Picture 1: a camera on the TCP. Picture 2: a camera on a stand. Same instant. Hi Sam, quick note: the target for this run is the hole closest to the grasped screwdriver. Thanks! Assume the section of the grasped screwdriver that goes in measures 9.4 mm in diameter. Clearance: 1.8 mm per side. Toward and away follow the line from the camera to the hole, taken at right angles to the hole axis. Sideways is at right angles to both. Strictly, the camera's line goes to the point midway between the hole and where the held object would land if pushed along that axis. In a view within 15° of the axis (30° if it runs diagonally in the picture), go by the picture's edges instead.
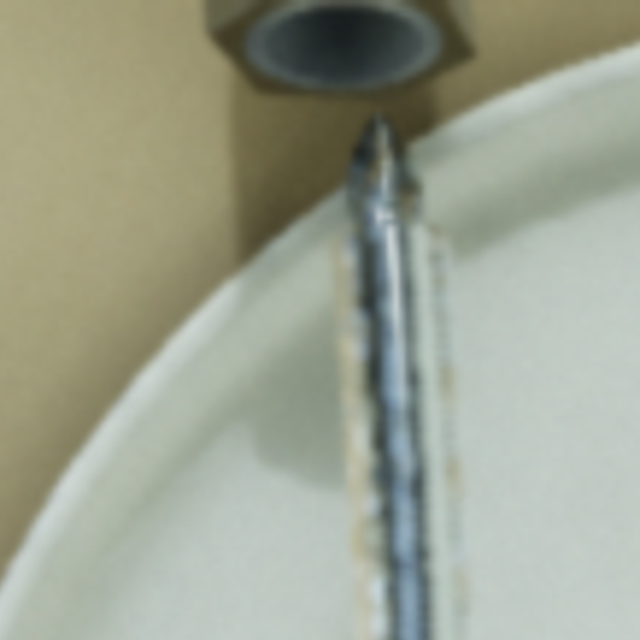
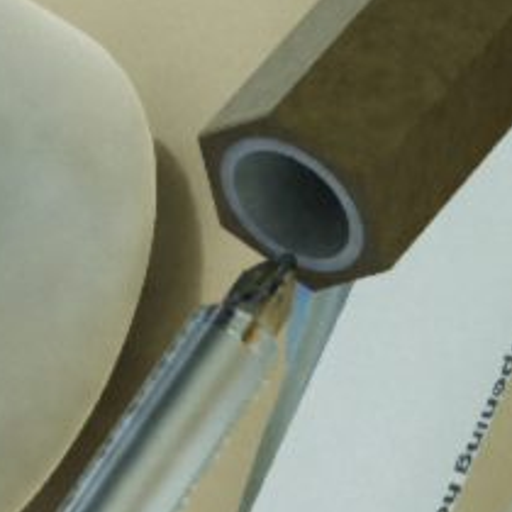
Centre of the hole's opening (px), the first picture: [343, 44]
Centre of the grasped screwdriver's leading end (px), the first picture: [378, 116]
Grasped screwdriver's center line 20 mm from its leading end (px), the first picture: [396, 339]
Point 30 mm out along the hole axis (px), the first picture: [367, 369]
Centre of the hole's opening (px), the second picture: [291, 204]
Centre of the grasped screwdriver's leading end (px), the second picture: [292, 255]
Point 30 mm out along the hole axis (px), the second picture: [114, 407]
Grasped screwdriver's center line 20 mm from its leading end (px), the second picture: [191, 404]
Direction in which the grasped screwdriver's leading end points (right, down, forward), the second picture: [0.47, -0.69, 0.55]
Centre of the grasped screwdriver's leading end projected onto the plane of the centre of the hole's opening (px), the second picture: [324, 217]
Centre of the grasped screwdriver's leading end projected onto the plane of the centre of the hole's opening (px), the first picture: [373, 60]
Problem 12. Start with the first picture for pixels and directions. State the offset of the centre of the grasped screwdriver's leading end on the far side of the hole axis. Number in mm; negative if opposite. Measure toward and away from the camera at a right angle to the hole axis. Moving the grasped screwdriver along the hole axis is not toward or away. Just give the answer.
2.9
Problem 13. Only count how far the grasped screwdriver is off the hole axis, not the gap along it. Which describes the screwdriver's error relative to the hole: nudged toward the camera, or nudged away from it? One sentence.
It's nudged away from the camera.
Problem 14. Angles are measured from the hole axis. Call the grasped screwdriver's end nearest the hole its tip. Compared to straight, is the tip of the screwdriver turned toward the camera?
Yes
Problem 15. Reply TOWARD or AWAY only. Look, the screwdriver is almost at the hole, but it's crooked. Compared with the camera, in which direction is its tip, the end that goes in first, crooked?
TOWARD
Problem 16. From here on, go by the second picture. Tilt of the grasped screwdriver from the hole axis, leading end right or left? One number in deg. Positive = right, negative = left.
-6
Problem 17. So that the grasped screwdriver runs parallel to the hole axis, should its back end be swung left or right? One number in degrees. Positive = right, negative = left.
-6
